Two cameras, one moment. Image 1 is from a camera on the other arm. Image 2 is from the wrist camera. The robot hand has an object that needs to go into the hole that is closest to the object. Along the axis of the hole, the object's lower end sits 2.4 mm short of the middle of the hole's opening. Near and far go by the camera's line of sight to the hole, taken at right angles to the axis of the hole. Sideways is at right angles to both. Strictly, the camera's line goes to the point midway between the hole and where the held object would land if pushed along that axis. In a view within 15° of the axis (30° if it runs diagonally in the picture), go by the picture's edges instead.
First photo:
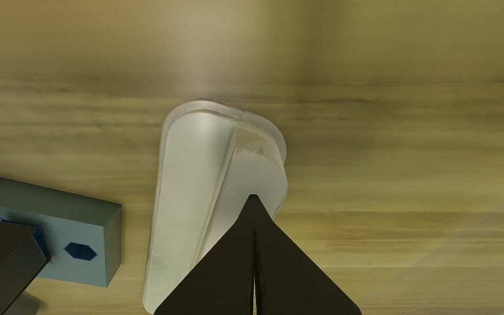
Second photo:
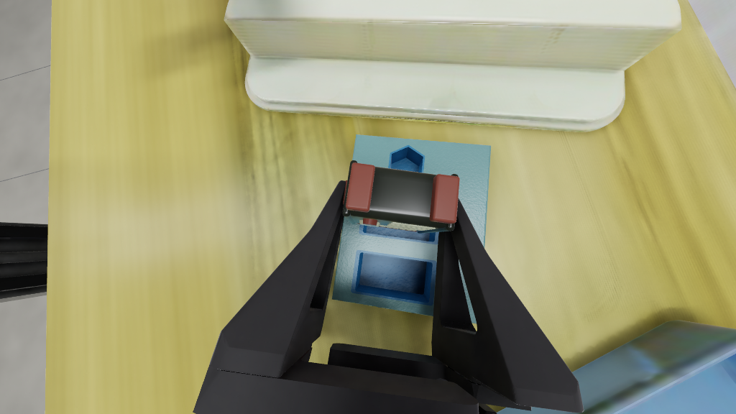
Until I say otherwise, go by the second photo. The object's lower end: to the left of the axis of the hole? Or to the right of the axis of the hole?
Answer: Left

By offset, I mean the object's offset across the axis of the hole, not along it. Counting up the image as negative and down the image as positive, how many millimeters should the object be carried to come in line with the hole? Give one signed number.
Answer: +5 mm

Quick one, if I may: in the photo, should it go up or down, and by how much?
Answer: Down, 5 mm

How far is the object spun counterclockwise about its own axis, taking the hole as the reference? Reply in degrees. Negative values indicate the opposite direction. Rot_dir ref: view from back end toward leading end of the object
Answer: 0

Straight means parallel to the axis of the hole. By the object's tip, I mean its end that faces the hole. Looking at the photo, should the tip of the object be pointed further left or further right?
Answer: It should be pointed further right.

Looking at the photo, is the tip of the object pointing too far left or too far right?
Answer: It's pointing too far left.

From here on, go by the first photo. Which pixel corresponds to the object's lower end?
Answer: (28, 239)

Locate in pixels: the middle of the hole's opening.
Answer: (28, 242)

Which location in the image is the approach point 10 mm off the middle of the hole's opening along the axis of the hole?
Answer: (15, 253)

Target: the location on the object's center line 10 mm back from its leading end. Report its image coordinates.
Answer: (15, 251)

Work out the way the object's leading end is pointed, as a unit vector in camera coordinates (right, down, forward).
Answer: [0.02, -0.59, 0.81]

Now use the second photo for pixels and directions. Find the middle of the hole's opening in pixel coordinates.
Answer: (400, 218)

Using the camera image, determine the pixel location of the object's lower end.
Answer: (388, 210)

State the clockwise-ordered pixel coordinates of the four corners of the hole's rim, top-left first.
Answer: (367, 196), (438, 204), (434, 242), (362, 232)

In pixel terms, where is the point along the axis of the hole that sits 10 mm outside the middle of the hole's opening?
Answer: (400, 217)

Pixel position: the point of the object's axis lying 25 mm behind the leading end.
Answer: (392, 205)

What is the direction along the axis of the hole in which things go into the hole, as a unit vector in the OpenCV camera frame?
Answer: [0.09, 0.14, 0.99]

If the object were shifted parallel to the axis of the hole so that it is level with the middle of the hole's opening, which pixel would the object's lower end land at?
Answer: (388, 211)

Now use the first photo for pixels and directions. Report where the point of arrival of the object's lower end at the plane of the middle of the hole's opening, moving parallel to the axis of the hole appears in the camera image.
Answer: (31, 236)
